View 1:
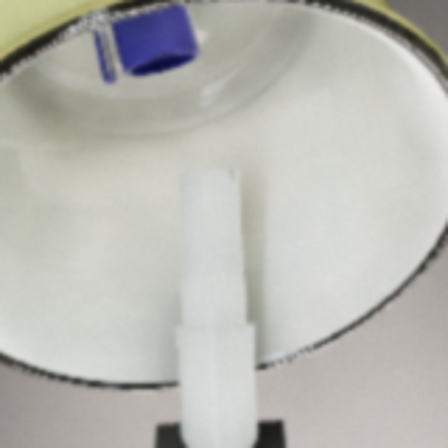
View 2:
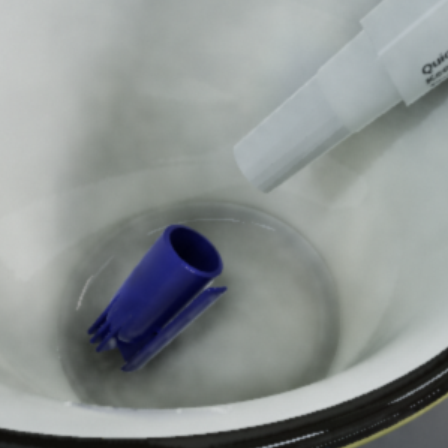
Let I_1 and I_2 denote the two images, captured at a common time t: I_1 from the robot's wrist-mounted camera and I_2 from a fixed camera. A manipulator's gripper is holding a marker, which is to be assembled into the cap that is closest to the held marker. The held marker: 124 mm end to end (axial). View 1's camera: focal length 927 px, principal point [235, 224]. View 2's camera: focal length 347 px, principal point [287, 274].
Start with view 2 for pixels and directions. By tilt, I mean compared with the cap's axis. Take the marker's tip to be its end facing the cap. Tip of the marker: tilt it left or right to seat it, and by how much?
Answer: Right by 9°
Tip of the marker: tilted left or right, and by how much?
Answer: Left by 9°
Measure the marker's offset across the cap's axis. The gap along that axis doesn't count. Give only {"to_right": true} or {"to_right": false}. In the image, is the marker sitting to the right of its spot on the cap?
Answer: {"to_right": false}
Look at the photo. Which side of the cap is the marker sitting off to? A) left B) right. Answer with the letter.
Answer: A
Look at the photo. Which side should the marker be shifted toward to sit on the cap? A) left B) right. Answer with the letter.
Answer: B
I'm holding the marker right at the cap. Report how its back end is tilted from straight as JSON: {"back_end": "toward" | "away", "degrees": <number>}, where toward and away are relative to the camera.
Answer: {"back_end": "toward", "degrees": 8}
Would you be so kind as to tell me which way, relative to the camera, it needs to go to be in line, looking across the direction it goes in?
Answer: Toward the camera
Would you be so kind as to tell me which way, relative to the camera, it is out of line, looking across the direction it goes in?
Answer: Away from the camera
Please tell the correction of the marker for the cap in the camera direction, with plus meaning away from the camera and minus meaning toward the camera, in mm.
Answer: -2 mm
